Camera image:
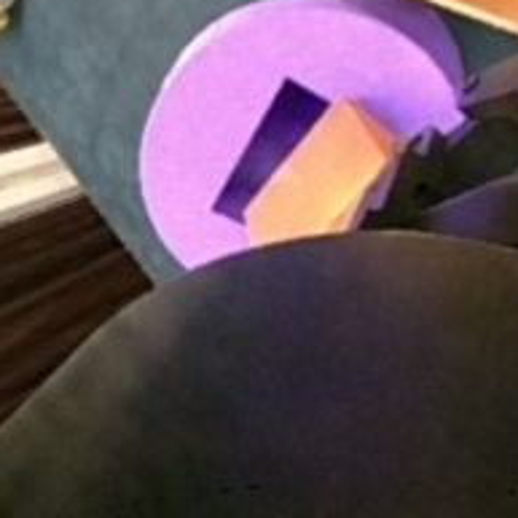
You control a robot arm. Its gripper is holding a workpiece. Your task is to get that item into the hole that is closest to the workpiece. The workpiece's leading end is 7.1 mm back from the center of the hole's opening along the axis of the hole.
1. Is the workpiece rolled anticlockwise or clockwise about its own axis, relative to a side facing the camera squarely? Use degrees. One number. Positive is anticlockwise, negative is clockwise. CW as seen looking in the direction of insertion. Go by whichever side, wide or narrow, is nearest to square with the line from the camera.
22

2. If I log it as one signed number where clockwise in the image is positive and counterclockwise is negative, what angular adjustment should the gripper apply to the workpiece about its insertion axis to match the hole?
-10°

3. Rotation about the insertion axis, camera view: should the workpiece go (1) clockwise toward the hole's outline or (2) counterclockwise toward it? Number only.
2

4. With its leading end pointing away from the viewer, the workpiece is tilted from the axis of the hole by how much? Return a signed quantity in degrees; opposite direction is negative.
-3

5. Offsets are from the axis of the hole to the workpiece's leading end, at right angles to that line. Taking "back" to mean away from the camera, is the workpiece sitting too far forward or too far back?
too far back

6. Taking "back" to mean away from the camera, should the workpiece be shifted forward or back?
forward

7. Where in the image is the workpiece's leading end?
(344, 190)

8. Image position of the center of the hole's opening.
(311, 178)

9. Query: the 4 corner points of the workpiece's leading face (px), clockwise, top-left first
(341, 92), (439, 171), (346, 273), (242, 211)

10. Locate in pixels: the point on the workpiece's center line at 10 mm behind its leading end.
(352, 203)

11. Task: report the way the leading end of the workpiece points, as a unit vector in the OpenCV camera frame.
[-0.25, -0.43, 0.87]

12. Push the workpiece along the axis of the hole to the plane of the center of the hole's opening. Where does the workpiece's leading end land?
(341, 181)

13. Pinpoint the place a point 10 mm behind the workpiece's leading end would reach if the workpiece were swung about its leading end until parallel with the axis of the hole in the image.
(349, 203)
